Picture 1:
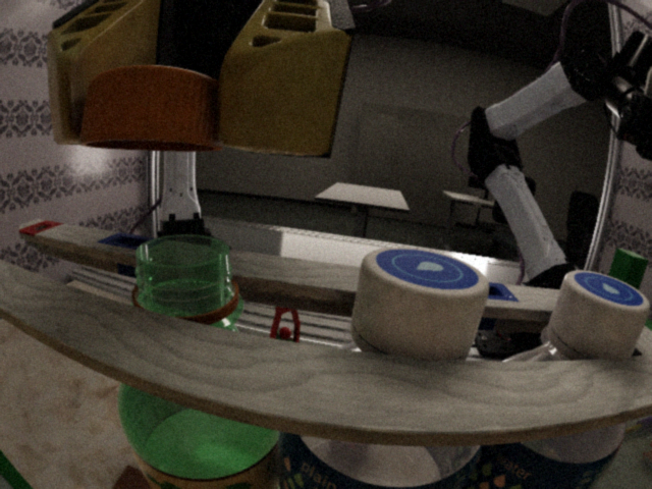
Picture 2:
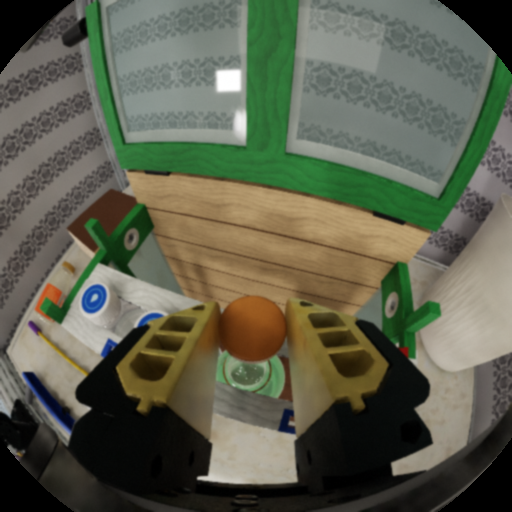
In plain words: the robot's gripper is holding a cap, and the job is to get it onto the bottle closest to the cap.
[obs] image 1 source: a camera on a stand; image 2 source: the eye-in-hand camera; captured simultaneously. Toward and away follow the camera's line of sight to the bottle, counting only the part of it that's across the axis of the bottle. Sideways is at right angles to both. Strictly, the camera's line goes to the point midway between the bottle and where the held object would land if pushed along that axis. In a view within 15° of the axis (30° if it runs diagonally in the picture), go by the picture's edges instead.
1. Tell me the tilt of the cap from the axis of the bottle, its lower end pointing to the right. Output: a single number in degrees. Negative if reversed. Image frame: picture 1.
-2.9
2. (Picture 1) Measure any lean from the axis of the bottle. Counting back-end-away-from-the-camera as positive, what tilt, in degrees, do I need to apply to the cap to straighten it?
-5.0 degrees
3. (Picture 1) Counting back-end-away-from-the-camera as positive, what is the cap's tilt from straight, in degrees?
5.0 degrees
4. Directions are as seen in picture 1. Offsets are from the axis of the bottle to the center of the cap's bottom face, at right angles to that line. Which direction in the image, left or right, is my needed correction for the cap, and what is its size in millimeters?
Right, 7 mm
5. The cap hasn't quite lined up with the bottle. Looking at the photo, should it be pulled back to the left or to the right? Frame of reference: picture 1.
It should be pulled back to the right.
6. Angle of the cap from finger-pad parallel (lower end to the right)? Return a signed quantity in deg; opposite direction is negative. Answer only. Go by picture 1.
0.6
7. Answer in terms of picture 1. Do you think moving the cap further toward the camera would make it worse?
Yes
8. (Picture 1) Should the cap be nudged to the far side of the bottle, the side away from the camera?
Yes
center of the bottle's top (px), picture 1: (182, 248)
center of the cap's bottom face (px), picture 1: (151, 146)
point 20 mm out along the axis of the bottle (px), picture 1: (181, 169)
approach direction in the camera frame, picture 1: [-0.10, 0.95, 0.30]
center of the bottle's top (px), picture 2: (246, 367)
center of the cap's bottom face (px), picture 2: (252, 332)
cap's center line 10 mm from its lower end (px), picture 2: (252, 328)
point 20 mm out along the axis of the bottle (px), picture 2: (246, 361)
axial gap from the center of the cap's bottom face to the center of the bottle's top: 26 mm
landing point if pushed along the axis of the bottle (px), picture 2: (252, 345)
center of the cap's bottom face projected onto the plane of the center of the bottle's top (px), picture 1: (154, 266)
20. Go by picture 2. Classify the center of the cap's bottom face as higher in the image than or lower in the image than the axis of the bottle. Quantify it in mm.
higher, 13 mm
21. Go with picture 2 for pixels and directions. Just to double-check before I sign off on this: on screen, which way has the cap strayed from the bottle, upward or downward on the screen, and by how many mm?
Upward, 13 mm
